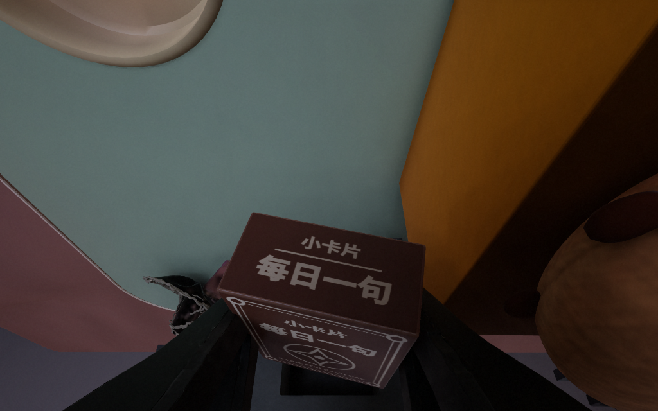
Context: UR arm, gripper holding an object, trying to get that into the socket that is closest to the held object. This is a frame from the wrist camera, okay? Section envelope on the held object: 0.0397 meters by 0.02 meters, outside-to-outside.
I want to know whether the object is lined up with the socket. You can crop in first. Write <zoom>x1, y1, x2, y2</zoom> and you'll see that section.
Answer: <zoom>220, 171, 460, 411</zoom>
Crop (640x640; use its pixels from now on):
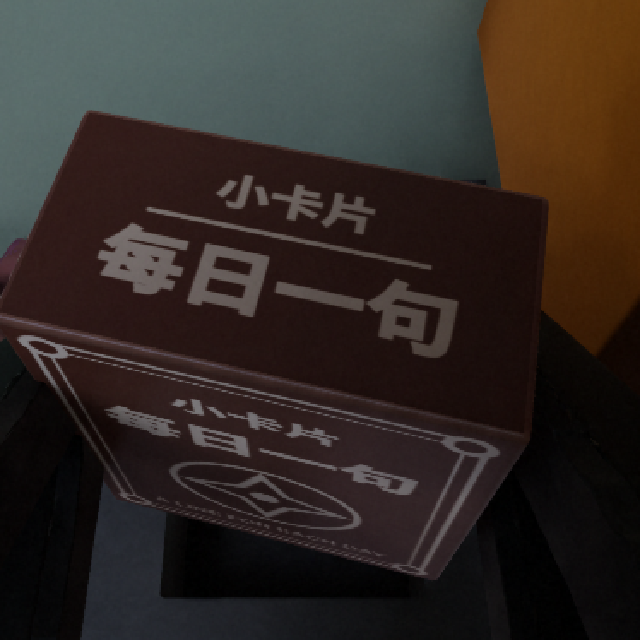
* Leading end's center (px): (290, 455)
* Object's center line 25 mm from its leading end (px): (287, 386)
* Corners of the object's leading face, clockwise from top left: (164, 345), (458, 412), (437, 583), (112, 499)
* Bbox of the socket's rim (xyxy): [159, 448, 426, 598]
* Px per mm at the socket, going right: 5.9
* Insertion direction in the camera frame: [0.02, 0.63, 0.78]
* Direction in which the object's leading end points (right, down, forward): [0.01, 0.60, 0.80]
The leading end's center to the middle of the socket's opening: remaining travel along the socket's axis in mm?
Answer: Can't tell exactly when looking along the axis: probably 44 to 62 mm. A look from the side would help.
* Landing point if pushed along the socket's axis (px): (297, 549)
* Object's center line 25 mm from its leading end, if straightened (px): (284, 378)
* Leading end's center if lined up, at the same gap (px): (284, 418)
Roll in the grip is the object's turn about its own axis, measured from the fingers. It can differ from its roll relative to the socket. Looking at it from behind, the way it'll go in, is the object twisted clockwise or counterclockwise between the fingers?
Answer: clockwise
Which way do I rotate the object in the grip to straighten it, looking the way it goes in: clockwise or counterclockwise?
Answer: counterclockwise
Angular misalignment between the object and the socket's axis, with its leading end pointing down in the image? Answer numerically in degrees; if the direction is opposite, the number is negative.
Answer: -2
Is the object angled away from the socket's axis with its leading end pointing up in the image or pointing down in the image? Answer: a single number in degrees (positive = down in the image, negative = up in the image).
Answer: -2
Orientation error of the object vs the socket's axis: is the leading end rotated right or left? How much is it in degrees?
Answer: 1° left
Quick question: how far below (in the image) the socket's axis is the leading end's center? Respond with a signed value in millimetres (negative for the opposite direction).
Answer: 5
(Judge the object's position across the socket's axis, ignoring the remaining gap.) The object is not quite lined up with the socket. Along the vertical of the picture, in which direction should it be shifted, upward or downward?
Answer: Upward
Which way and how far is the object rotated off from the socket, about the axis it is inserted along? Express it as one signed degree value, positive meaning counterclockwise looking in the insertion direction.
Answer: -13°
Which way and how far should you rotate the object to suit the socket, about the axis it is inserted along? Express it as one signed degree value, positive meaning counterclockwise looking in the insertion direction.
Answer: +13°
